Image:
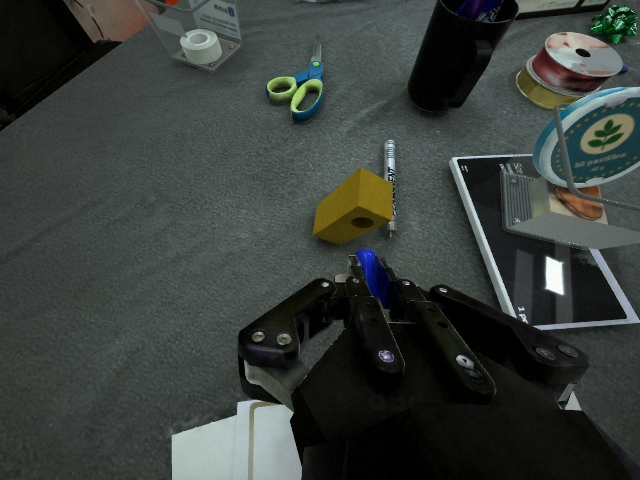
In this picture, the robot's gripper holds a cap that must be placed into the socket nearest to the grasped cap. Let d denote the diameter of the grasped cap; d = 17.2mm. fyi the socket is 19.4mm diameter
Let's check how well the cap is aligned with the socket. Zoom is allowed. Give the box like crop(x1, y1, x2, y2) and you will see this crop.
crop(310, 200, 420, 310)
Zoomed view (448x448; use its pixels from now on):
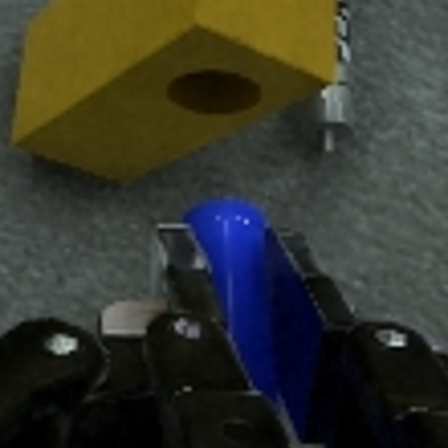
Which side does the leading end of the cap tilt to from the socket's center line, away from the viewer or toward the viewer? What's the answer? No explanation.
away
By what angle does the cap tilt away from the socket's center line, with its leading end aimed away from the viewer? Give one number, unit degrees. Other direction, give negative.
10
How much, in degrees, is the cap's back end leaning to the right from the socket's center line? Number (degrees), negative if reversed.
6
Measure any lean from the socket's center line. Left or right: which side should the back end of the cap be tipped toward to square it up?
Left
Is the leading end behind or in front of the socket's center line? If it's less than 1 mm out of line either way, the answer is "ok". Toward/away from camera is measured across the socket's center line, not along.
behind
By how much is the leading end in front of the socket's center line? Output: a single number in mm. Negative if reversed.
-7.1
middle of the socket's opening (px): (213, 93)
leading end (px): (222, 219)
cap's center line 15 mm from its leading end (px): (227, 287)
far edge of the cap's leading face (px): (222, 240)
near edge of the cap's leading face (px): (223, 197)
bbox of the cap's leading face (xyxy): [179, 197, 266, 240]
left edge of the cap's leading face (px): (179, 220)
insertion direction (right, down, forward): [0.12, -0.92, 0.38]
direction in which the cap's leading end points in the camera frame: [0.05, -0.83, 0.55]
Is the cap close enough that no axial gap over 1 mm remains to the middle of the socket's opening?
no
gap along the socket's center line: 24.7 mm
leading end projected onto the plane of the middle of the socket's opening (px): (228, 109)
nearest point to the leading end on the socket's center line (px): (207, 206)
